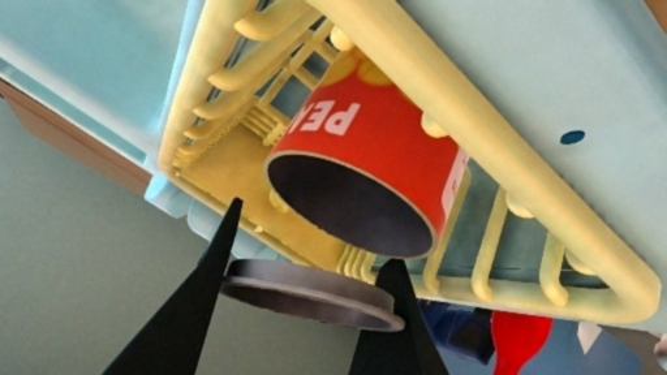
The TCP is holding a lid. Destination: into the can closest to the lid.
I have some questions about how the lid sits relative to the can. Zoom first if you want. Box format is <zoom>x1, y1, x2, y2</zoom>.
<zoom>160, 70, 460, 370</zoom>
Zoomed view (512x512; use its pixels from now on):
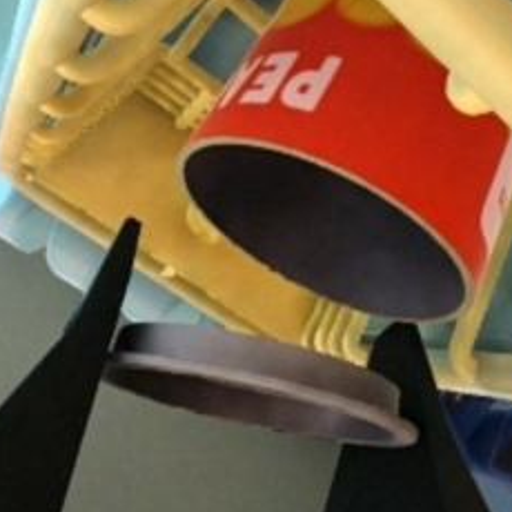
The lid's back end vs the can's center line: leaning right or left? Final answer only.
right
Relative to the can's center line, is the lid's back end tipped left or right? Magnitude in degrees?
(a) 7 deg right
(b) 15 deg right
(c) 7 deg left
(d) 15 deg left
b
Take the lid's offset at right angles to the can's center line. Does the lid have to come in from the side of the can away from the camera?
Yes
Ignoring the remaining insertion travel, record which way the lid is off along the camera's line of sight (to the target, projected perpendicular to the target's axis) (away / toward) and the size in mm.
Away, 18.2 mm
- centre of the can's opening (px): (317, 240)
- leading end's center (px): (258, 367)
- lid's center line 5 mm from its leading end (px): (253, 391)
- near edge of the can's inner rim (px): (349, 176)
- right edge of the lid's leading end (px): (394, 399)
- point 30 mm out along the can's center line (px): (243, 382)
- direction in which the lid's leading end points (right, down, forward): [0.20, -0.88, 0.42]
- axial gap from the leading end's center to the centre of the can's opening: 23.6 mm
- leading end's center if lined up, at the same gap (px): (260, 349)
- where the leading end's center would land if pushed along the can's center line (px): (309, 269)
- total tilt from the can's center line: 15 deg
